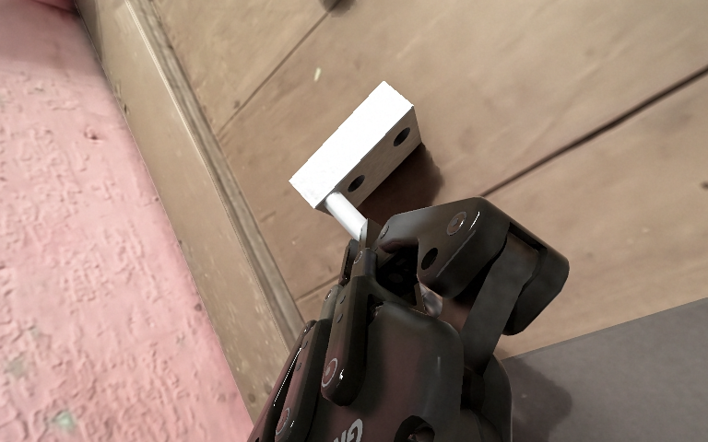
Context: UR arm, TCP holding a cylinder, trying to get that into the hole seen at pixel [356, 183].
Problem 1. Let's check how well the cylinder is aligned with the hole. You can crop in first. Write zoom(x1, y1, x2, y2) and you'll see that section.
zoom(280, 150, 390, 260)
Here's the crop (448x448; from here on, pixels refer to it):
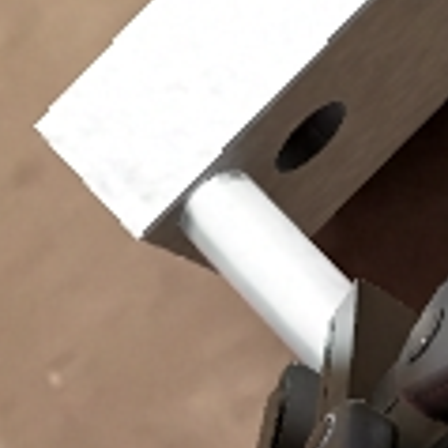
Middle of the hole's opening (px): [311, 137]
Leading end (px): [212, 201]
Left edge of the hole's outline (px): [277, 170]
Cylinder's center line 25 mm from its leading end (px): [325, 320]
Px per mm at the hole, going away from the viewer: 2.4
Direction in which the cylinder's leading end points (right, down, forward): [-0.64, -0.67, 0.38]
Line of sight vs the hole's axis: 69 deg
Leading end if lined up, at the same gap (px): [313, 140]
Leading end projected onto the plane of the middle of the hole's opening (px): [210, 199]
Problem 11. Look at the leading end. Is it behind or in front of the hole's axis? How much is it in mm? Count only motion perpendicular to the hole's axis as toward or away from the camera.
In front, 10.5 mm
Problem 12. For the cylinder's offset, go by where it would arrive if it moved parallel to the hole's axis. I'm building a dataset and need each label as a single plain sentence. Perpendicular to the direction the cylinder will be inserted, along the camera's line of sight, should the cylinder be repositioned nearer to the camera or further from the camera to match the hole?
It should be repositioned further from the camera.
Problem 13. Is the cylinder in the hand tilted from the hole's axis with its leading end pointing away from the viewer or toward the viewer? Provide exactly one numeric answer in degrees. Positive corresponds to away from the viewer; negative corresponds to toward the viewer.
5
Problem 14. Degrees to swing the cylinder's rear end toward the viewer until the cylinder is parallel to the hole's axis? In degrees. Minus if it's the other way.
-5
